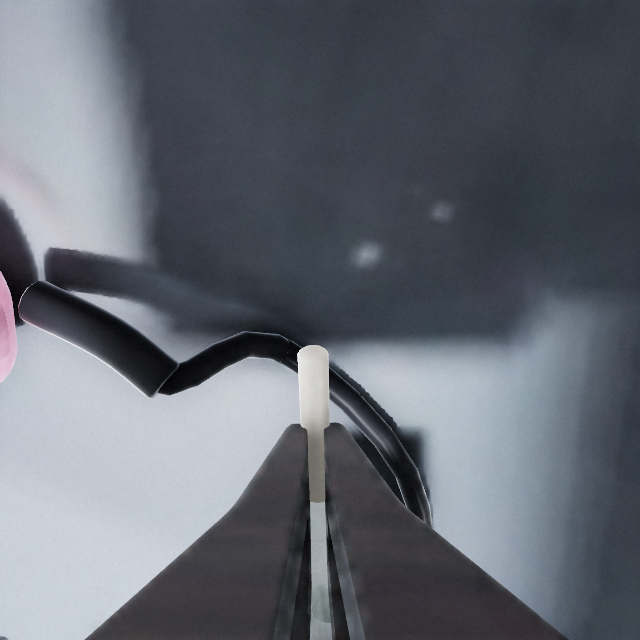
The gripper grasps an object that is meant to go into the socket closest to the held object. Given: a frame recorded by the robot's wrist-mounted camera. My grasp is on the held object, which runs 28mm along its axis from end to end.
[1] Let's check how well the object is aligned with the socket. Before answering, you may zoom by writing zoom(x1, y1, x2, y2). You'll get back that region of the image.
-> zoom(70, 280, 430, 640)
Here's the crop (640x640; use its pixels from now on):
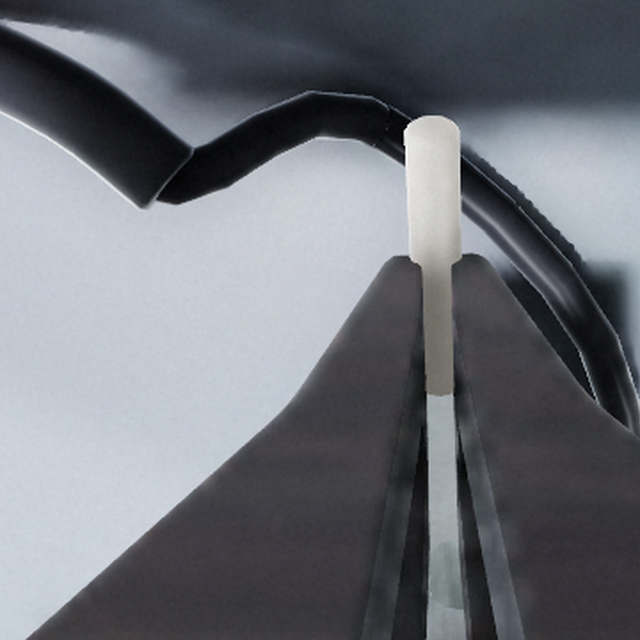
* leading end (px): [440, 382]
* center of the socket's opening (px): [466, 572]
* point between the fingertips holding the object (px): [437, 308]
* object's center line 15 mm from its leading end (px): [435, 253]
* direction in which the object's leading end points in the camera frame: [0.02, 0.88, 0.47]
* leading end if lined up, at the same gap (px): [447, 380]
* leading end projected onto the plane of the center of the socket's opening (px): [459, 574]
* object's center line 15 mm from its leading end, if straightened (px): [426, 253]
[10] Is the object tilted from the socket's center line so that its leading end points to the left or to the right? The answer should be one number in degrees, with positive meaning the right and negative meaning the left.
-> -3.1
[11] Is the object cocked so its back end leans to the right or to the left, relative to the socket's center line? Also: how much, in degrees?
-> right, 3.1 degrees
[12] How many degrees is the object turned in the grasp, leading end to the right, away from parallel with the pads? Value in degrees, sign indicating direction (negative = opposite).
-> 0.1
